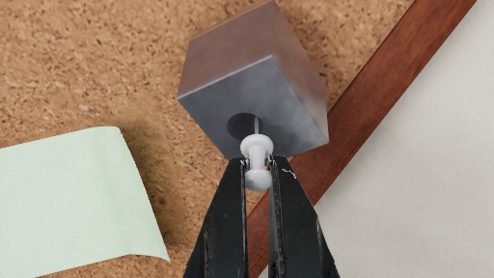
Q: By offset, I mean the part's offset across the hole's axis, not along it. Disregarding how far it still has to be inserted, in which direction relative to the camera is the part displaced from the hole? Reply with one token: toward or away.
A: toward
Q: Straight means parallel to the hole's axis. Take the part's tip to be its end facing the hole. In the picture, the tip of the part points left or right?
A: left
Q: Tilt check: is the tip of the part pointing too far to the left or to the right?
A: left
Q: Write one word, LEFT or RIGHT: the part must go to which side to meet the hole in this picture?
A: LEFT
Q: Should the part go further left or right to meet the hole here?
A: left
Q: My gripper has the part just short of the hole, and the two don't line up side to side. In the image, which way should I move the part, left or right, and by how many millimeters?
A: Left, 2.6 mm
